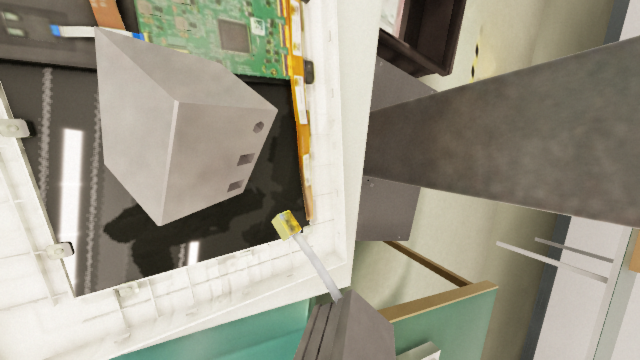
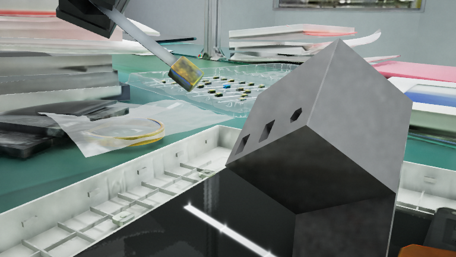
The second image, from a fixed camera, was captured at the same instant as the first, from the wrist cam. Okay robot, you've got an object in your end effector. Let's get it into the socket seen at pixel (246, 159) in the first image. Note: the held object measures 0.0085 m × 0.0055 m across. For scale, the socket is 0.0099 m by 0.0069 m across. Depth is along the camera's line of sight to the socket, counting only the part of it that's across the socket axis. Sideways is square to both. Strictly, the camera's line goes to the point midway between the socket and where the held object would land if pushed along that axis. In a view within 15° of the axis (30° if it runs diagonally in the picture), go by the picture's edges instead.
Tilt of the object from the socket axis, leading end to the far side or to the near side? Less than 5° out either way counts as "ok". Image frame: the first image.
ok
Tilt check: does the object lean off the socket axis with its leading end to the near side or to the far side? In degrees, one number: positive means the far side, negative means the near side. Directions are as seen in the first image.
1.1
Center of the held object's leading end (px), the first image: (280, 215)
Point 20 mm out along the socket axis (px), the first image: (273, 184)
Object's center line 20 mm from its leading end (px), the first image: (303, 252)
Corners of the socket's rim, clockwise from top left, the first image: (240, 155), (255, 152), (251, 162), (236, 166)
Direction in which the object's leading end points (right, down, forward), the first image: [-0.57, -0.78, 0.25]
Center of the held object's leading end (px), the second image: (197, 83)
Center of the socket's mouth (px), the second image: (266, 131)
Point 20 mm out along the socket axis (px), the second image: (226, 102)
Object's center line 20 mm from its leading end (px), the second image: (158, 51)
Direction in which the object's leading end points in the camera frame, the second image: [0.78, 0.63, 0.02]
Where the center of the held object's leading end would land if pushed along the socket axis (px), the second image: (260, 128)
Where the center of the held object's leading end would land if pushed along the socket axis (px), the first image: (235, 172)
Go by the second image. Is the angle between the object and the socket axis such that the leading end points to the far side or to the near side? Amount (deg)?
13.5° to the near side
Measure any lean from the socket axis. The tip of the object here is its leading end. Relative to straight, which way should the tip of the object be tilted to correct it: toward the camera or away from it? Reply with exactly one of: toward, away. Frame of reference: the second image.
away
